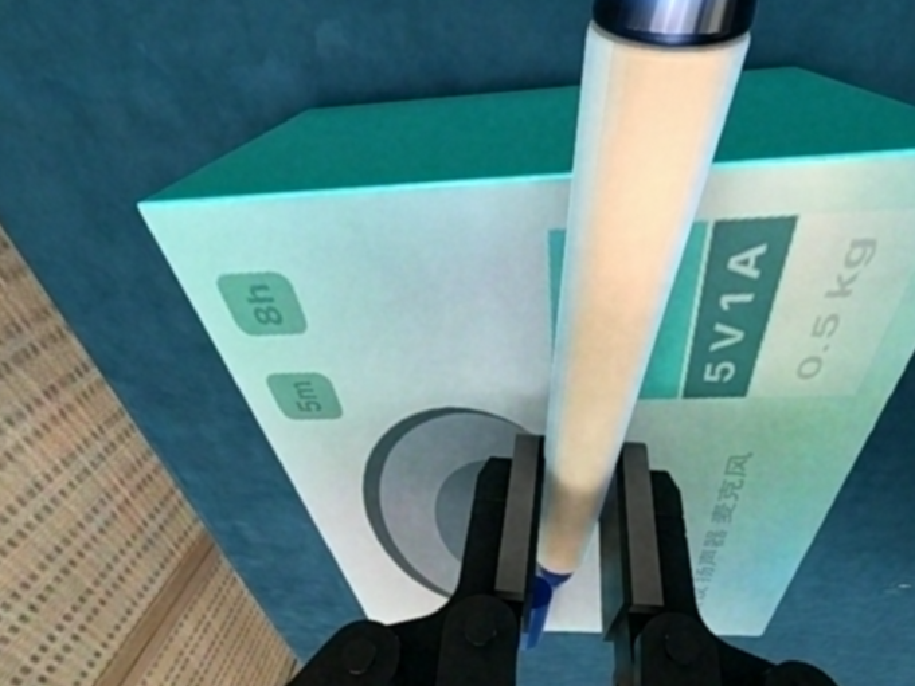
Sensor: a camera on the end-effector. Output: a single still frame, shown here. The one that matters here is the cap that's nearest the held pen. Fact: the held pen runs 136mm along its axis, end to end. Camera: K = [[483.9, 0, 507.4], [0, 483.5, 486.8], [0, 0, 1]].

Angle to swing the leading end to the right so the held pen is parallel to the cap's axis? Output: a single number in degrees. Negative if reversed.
-1
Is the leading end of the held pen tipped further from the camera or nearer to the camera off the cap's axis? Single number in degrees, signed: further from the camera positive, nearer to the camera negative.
12
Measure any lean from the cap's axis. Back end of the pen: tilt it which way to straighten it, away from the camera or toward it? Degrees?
Away from the camera, 12°
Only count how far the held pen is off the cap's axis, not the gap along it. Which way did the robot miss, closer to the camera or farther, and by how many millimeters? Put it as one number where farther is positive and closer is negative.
-3 mm
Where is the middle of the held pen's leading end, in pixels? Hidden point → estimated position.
[553, 580]
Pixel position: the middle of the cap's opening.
[532, 591]
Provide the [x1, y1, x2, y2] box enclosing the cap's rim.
[512, 575, 551, 608]
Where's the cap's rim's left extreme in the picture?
[513, 587]
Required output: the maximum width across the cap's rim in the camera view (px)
39 px
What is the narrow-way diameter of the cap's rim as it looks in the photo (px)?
32 px
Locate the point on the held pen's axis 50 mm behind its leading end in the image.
[571, 496]
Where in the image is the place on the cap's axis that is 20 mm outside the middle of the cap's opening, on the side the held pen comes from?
[538, 555]
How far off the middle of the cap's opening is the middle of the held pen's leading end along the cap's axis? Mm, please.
13 mm
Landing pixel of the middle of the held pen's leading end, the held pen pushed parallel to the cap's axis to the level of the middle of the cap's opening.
[549, 603]
